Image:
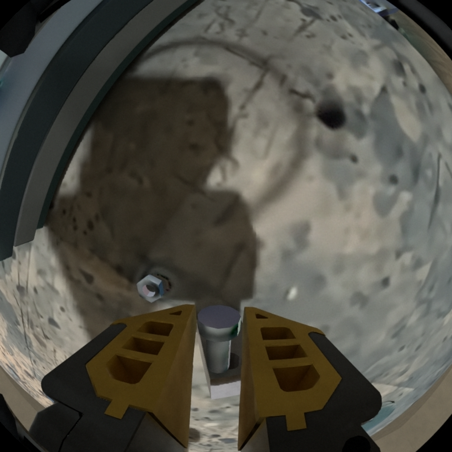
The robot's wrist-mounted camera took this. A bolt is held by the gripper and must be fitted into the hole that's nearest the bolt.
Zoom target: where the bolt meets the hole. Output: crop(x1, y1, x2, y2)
crop(150, 310, 270, 430)
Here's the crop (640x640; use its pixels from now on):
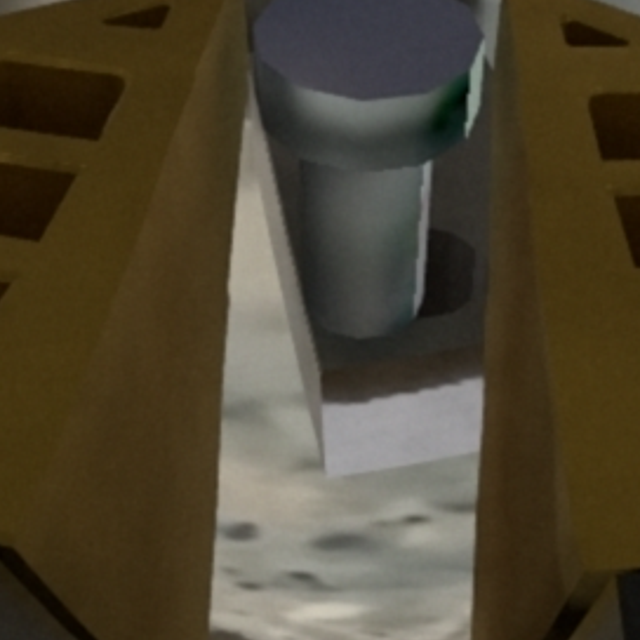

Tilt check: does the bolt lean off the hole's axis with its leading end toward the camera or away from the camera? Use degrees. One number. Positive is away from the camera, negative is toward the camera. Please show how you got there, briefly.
Leading end at [361, 295]
30 mm back along its center line: [368, 42]
If it were straight, that would be at [360, 51]
The difference has a component of 9.0 px away from the camera
At about 7.58 px/mm, that's 9.0 / 7.58 = 1.2 mm
Its back end leans asin(1.2 / 30) = 2° that way, so its leading end points toward the camera
So: -2

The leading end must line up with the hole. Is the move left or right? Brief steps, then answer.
Leading end at [361, 295], hole at [419, 270]
Gap along the axis ≈ 2.1 mm
Pushed straight in, it lands at [361, 309]
Its miss has a component of 56.6 px left
Scale that way ≈ 10.65 px/mm
Offset = 56.6 / 10.65 = 5.3 mm
So: Right

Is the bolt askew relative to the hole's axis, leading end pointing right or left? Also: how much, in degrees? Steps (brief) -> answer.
Leading end at [361, 295]
30 mm back along its center line: [368, 42]
If it were straight, that would be at [360, 51]
The difference has a component of 7.4 px right
At about 12.97 px/mm, that's 7.4 / 12.97 = 0.6 mm
Its back end leans asin(0.6 / 30) = 1° that way, so its leading end points left
So: Left, 1 deg

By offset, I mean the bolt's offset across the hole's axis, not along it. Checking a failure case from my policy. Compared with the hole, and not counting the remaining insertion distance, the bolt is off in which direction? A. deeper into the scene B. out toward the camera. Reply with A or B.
B

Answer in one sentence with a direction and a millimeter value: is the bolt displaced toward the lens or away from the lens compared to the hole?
It is displaced 5.2 mm toward the lens.

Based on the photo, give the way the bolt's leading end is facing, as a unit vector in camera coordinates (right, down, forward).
[-0.04, 0.99, 0.16]

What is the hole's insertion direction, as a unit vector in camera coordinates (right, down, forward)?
[-0.02, 0.98, 0.20]

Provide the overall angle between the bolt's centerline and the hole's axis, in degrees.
3 deg
